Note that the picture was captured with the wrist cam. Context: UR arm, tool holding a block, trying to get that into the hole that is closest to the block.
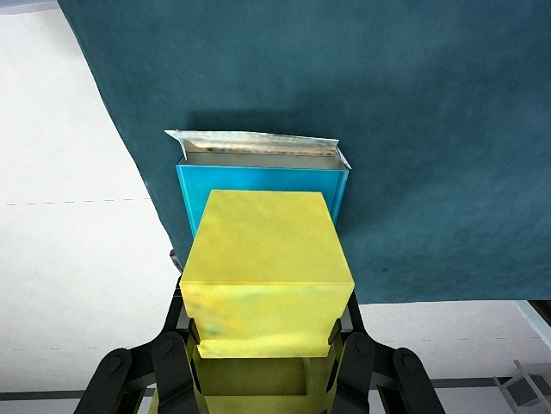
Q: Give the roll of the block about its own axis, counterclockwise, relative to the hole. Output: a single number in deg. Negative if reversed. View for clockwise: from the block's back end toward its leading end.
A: +0.5
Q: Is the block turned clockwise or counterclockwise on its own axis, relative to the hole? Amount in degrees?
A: Counterclockwise, 0.5°
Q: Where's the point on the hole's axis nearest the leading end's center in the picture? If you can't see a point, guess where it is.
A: (252, 320)
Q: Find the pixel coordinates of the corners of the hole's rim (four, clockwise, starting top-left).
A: (208, 282), (300, 283), (313, 395), (181, 396)
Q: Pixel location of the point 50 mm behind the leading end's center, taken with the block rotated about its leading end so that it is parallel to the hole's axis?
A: (266, 254)
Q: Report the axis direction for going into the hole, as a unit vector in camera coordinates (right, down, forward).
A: [-0.04, 0.79, 0.61]
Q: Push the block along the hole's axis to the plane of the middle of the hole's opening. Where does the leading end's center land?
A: (264, 311)
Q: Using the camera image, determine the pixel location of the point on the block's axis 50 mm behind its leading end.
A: (267, 252)
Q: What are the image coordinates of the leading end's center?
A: (265, 302)
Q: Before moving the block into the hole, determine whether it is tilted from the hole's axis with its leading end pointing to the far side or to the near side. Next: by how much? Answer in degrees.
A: Near side, 1.4°
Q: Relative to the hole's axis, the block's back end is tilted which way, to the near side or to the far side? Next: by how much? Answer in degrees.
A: Far side, 1.4°
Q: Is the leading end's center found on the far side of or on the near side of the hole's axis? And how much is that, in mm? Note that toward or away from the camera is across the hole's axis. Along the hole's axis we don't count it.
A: Far side, 12 mm
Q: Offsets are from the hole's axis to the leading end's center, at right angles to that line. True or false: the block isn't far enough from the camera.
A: False
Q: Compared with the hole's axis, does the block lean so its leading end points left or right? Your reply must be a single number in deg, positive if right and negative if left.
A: -0.5
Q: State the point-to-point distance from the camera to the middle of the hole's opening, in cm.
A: 18.2 cm
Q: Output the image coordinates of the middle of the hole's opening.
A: (252, 329)
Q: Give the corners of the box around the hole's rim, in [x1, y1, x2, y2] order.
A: [181, 282, 313, 396]
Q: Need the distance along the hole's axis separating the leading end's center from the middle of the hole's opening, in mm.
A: 12 mm
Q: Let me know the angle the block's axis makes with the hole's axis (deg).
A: 1.5°
